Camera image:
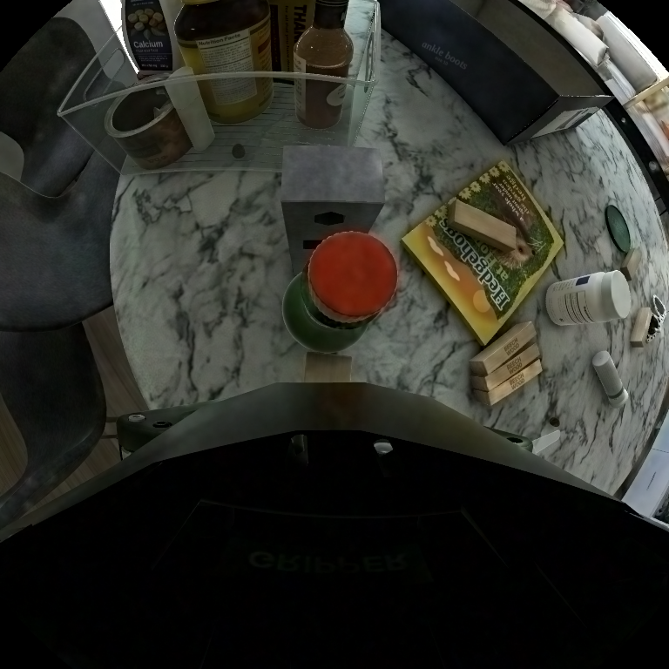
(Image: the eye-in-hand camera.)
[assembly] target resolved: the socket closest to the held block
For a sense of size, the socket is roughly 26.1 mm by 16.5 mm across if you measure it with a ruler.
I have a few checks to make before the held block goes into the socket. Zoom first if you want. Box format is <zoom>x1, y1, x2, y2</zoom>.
<zoom>140, 200, 390, 450</zoom>
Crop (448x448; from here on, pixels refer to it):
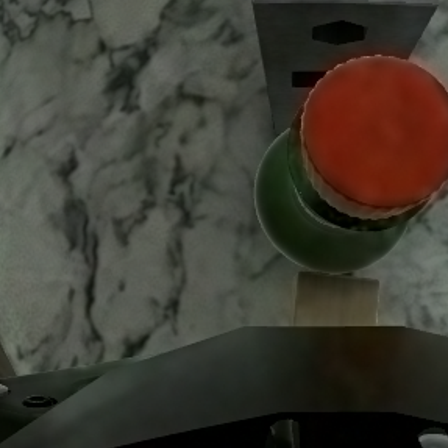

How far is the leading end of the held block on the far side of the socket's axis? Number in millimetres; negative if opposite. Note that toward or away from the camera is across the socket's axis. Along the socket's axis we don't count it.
-4.6

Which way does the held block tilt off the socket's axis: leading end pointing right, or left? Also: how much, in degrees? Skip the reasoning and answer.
Right, 6°

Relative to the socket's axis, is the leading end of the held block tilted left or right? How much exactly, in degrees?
Right, 6°

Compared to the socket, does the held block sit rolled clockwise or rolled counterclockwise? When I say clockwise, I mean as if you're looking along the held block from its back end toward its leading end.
Clockwise

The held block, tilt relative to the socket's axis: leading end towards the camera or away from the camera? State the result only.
Away

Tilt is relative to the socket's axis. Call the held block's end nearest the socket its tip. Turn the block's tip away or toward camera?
toward

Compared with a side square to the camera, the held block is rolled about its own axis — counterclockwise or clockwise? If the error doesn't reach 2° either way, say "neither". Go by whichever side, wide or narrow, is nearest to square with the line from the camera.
Clockwise
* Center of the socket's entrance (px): (330, 79)
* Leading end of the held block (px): (335, 277)
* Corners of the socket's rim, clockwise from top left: (291, 71), (372, 71), (366, 87), (291, 87)
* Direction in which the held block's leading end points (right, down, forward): [0.08, -0.98, 0.21]
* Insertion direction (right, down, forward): [-0.03, -1.00, 0.03]
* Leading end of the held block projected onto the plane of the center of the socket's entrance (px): (330, 74)
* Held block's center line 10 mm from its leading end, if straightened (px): (336, 309)
